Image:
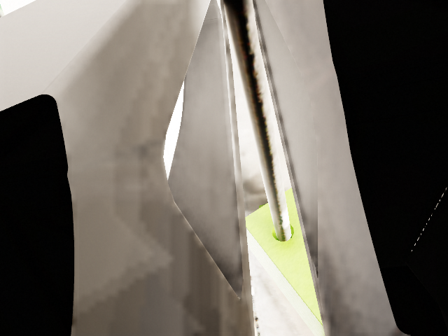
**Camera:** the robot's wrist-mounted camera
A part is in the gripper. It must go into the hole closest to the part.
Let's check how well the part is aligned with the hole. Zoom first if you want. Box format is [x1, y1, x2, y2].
[230, 170, 330, 270]
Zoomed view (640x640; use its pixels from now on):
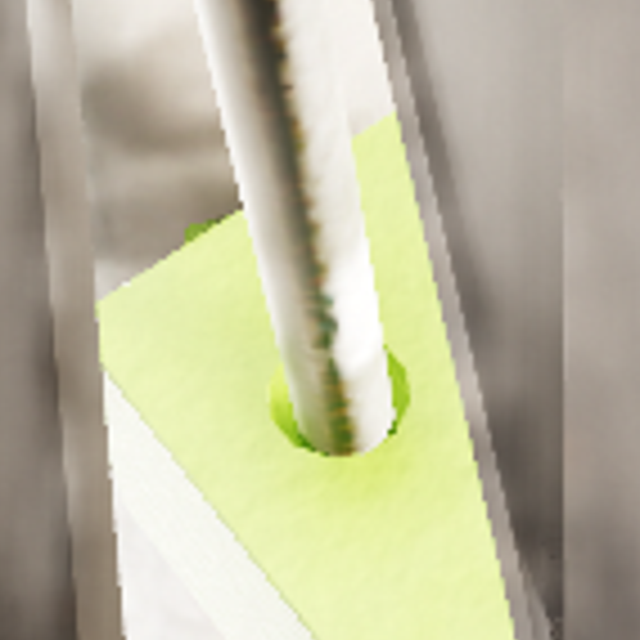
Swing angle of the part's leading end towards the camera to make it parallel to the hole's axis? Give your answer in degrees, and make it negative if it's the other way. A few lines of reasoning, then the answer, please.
If it were straight, the part would be seen about 28° from end-on
It's seen about 22° from end-on
Its tail end leans 28 - 22 = 6° nearer to the camera, so its leading end points further from the camera
Answer: 6
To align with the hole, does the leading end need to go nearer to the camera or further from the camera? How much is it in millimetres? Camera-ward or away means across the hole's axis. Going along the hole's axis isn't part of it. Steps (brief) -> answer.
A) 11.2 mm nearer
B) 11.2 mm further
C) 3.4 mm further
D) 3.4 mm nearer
Leading end at (345, 411), hole at (338, 393)
Gap along the axis ≈ 3.4 mm
Pushed straight in, it lands at (348, 434)
Its miss has a component of 41.4 px nearer to the camera
Scale that way ≈ 12.3 px/mm
Offset = 41.4 / 12.3 = 3.4 mm
Answer: C
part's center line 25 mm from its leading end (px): (315, 262)
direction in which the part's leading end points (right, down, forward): [0.20, 0.52, 0.83]
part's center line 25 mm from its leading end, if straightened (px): (314, 227)
